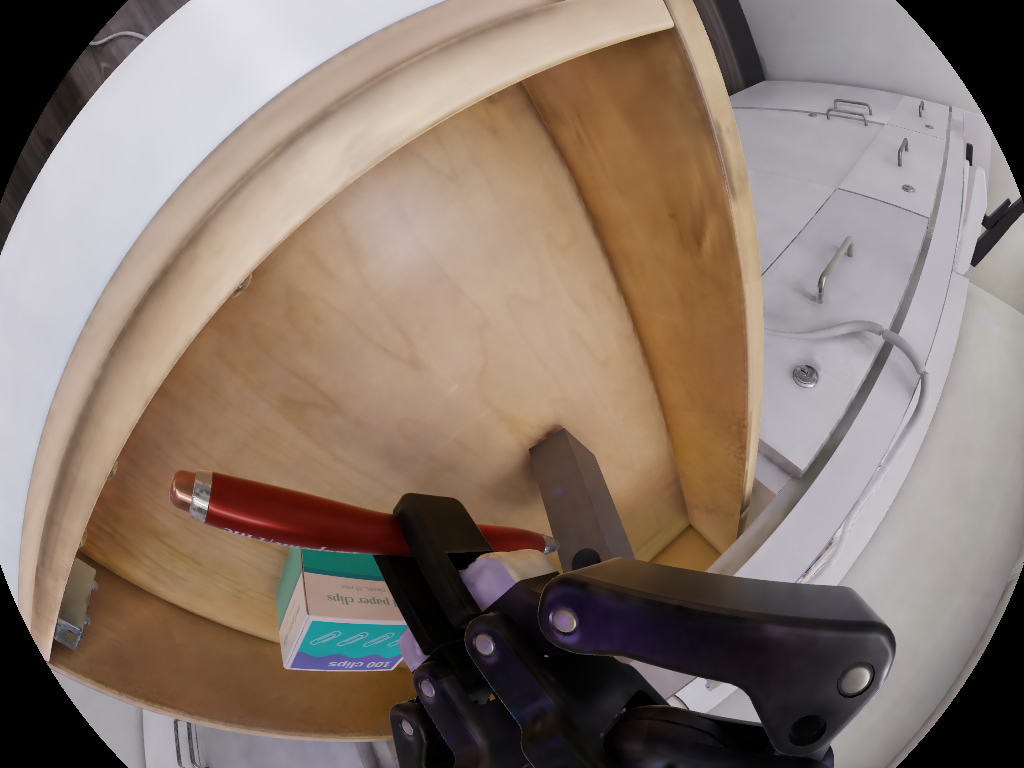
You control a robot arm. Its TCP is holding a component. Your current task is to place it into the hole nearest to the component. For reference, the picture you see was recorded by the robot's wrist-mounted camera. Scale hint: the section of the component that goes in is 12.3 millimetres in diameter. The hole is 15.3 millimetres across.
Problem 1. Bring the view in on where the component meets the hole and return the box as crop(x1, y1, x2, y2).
crop(460, 470, 600, 610)
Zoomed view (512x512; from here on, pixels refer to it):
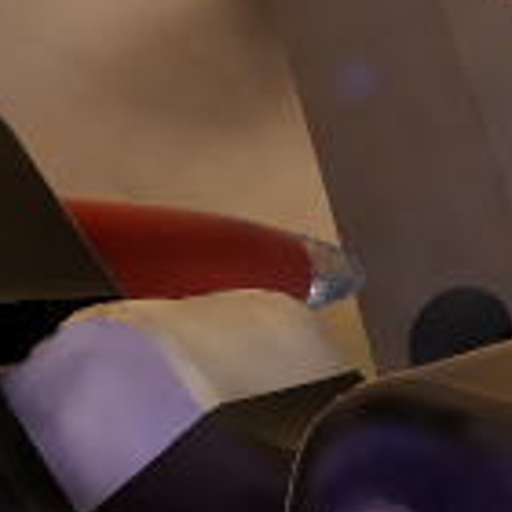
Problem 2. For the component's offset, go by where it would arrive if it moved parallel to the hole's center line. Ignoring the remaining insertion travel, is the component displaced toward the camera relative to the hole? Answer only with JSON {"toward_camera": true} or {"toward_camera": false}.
{"toward_camera": false}
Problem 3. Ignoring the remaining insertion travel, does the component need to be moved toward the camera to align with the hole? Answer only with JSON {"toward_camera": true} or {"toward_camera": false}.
{"toward_camera": true}
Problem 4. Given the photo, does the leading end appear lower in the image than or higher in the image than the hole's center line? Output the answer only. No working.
higher
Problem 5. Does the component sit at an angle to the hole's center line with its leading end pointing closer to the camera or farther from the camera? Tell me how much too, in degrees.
1.3° farther
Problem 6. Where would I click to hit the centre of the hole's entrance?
(460, 342)
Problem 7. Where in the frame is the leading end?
(351, 276)
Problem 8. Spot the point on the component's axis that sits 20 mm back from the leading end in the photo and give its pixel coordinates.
(248, 273)
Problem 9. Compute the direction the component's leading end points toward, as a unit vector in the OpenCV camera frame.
[0.61, 0.35, 0.71]
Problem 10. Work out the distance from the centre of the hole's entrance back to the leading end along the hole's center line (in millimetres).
28
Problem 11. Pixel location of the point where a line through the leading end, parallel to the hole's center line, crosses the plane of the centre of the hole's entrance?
(455, 313)
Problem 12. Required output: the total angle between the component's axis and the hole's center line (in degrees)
10.2
